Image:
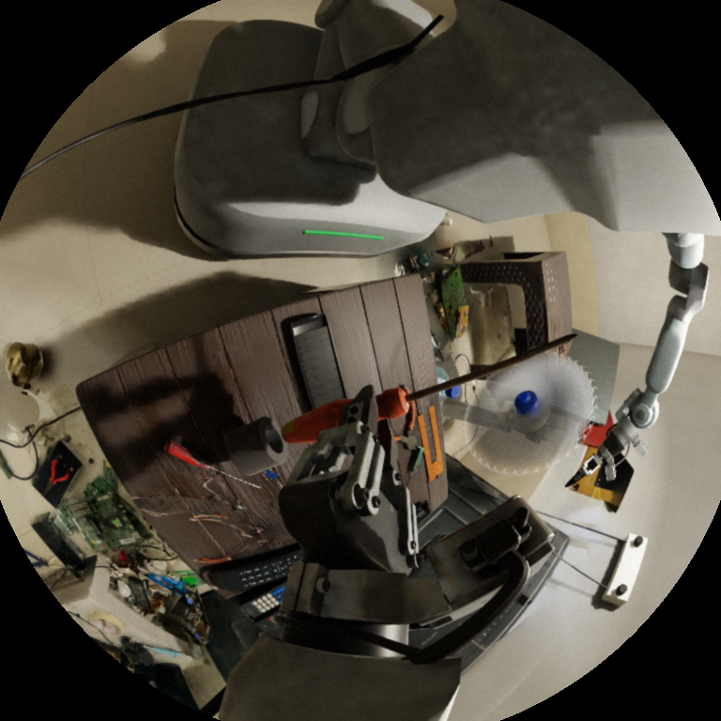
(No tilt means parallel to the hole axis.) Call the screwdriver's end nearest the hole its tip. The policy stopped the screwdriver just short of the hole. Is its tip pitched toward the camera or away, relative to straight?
Its tip is pitched away from the camera.
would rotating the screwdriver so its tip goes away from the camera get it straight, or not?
no
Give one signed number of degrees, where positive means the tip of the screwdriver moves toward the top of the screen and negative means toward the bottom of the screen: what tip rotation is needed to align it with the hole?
-7
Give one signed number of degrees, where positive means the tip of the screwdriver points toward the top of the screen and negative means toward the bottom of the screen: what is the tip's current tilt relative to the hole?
7
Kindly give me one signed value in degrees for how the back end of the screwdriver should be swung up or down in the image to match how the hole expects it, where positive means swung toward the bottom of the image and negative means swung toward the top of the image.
-7°
